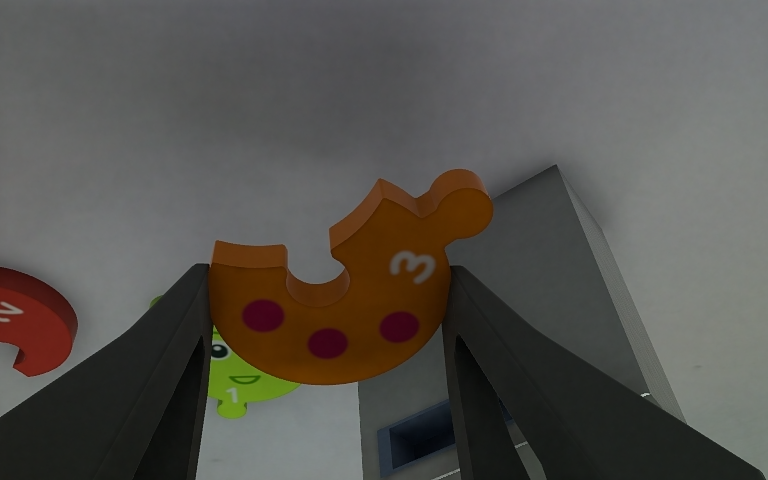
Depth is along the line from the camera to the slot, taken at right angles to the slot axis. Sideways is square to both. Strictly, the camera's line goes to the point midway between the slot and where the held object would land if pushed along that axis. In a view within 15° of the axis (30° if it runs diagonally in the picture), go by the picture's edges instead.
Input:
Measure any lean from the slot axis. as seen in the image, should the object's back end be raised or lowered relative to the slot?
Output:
it should be lowered.
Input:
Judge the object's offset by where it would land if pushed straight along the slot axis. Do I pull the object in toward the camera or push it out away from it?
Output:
Pull it in toward the camera, 1.5 mm.
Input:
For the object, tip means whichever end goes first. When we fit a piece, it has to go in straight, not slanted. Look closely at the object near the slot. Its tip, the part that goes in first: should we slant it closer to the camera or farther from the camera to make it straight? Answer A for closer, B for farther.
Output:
B
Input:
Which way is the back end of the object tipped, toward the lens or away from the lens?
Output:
Away from the lens
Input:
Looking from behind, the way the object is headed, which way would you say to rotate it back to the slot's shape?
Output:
Clockwise.
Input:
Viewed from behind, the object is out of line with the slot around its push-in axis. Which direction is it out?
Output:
Counterclockwise
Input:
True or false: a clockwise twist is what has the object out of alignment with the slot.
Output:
False
